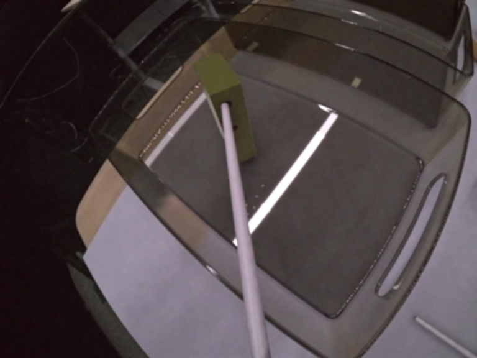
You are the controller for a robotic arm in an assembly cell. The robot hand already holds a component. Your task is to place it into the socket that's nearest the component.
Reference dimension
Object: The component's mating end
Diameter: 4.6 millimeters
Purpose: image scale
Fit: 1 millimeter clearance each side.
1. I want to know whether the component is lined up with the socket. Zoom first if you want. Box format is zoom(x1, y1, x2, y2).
zoom(190, 60, 290, 160)
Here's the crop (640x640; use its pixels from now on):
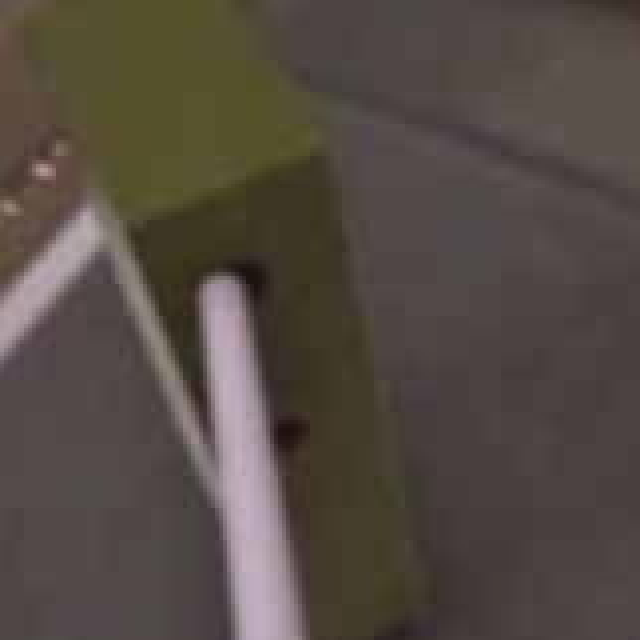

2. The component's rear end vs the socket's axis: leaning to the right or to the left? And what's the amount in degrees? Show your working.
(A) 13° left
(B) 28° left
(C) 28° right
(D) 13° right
Leading end at (221, 287)
30 mm back along its center line: (254, 524)
If it were straight, that would be at (352, 528)
The difference has a component of 82.6 px to the left
At about 12.8 px/mm, that's 82.6 / 12.8 = 6.5 mm
Its rear end leans asin(6.5 / 30) = 13° that way, so its leading end points to the right
Final answer: A

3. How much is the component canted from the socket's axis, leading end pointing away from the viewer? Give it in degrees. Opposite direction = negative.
10

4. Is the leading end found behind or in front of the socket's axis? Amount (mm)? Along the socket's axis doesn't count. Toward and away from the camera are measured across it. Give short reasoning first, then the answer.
Leading end at (221, 287), socket at (238, 289)
Gap along the axis ≈ 1.5 mm
Pushed straight in, it lands at (216, 277)
Its miss has a component of 20.5 px toward the viewer
Scale that way ≈ 7.45 px/mm
Offset = 20.5 / 7.45 = 2.8 mm
Final answer: In front, 2.8 mm
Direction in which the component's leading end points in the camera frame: [-0.13, -0.83, 0.55]
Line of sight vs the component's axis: 38°
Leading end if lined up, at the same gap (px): (243, 299)
